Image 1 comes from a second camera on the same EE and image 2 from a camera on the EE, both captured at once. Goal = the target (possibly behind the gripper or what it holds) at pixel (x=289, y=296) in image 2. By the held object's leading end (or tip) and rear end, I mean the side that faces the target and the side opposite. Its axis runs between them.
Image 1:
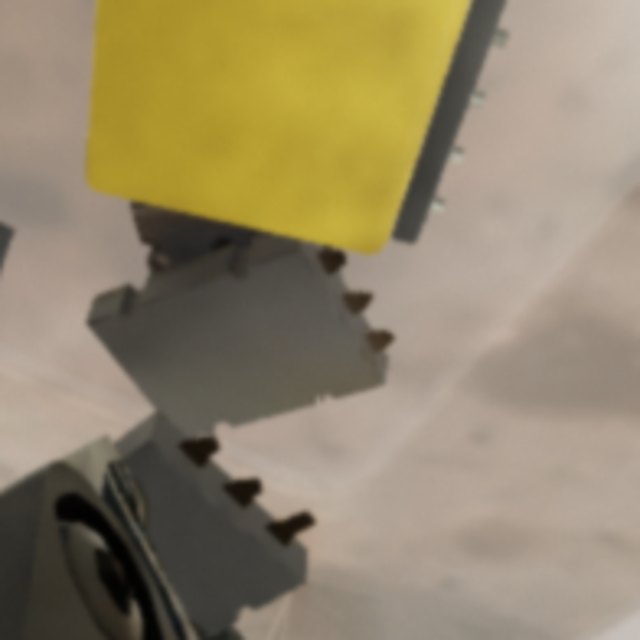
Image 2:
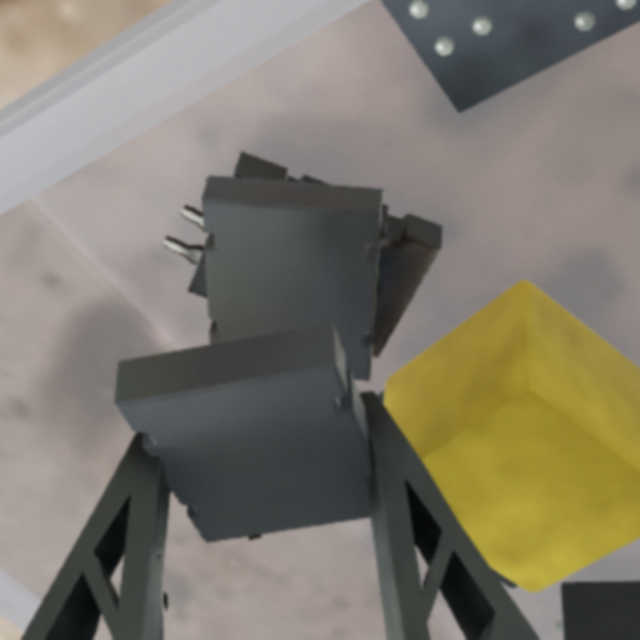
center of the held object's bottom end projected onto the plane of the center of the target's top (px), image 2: (296, 259)
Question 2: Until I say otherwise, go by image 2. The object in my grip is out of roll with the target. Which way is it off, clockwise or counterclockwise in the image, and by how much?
Counterclockwise, by 14°.
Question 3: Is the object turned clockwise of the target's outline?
No.
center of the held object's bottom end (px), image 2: (263, 419)
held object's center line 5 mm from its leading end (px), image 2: (263, 465)
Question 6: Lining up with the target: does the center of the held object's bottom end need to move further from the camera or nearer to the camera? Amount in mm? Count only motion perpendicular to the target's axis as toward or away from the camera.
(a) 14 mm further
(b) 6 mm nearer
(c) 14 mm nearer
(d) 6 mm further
d
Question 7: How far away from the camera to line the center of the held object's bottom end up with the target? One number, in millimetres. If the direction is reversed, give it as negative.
6
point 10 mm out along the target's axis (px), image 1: (216, 425)
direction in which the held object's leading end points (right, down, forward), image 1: [0.13, -0.62, 0.77]
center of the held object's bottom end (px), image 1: (135, 547)
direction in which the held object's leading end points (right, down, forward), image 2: [-0.04, -0.73, 0.68]
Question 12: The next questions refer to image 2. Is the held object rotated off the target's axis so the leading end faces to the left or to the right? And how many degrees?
10° left
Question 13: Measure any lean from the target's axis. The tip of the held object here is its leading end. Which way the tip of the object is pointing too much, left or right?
It points too much to the left.
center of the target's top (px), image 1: (233, 356)
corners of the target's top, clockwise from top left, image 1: (82, 324), (299, 246), (385, 388), (180, 445)
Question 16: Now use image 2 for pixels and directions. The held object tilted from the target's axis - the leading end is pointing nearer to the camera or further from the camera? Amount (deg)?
8° nearer
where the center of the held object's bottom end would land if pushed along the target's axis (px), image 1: (186, 365)
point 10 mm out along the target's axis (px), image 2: (277, 356)
